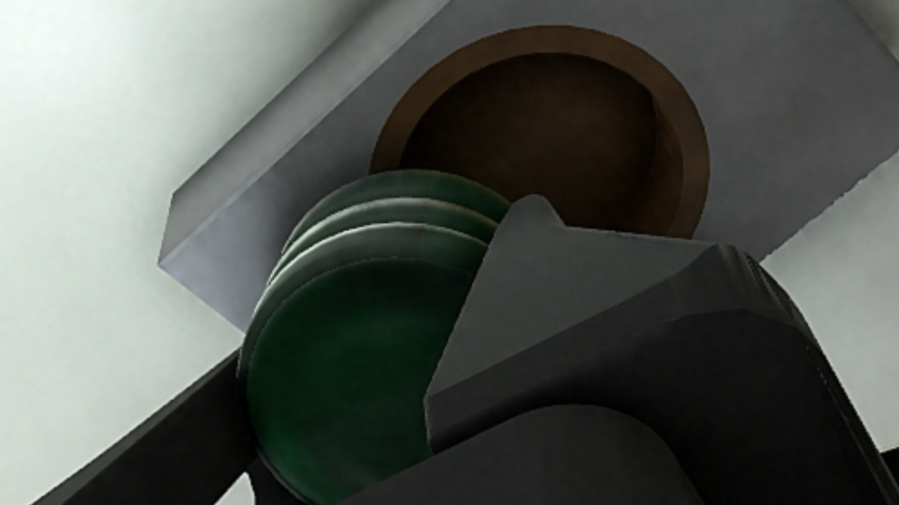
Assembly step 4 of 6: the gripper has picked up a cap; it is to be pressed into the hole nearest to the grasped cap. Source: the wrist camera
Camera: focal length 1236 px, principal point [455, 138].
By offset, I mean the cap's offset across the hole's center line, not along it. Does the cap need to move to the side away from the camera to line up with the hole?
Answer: No
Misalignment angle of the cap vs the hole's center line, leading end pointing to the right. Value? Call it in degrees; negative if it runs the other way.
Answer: 7
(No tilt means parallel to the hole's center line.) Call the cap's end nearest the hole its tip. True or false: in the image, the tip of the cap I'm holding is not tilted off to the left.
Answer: True
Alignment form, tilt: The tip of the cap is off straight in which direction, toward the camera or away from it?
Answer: The tip is off straight by 7° away from the camera.
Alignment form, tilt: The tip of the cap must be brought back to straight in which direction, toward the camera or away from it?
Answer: The tip must be brought back 7° toward the camera.
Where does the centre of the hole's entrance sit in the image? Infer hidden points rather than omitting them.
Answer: [540, 188]
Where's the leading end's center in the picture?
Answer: [418, 300]
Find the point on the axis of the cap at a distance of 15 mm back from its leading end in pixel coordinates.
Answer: [408, 363]
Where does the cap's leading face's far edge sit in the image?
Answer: [449, 422]
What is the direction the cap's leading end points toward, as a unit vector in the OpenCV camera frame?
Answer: [0.05, -0.34, 0.94]
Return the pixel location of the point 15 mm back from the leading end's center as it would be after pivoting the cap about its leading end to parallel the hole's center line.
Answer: [429, 373]
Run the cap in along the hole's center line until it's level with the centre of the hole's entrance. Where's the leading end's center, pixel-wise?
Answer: [413, 270]
